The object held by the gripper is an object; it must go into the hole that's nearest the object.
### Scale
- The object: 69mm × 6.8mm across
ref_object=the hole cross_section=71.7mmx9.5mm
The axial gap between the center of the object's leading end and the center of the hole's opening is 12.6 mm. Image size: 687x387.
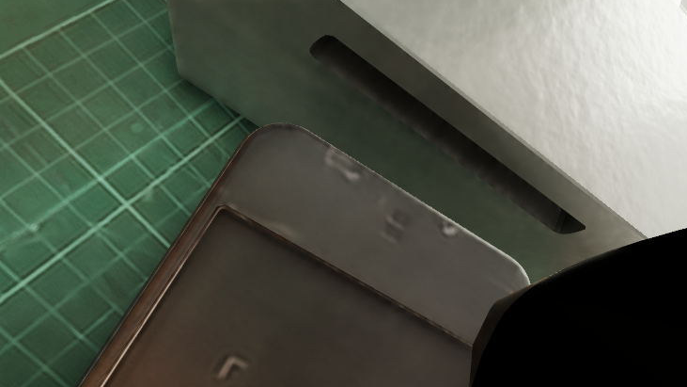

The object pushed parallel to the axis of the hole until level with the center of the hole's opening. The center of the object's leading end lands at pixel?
(435, 146)
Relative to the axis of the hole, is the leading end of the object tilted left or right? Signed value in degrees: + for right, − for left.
0
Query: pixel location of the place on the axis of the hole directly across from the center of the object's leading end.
(435, 198)
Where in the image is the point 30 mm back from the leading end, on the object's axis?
(346, 330)
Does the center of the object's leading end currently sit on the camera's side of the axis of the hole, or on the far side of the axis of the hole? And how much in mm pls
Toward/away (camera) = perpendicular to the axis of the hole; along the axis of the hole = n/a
far side, 3 mm
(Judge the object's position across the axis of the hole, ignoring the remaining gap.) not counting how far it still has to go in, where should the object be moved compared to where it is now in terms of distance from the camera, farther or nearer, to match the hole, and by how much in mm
nearer, 3 mm
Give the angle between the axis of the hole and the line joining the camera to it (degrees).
60°
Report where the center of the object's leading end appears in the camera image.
(412, 194)
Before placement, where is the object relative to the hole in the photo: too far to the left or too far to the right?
It's too far to the left.
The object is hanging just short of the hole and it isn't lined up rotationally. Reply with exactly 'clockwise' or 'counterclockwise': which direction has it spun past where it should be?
counterclockwise
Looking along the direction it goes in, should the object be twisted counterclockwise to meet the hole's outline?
No.
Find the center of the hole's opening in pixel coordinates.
(458, 147)
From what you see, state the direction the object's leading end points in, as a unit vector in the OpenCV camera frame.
[0.45, -0.84, 0.30]
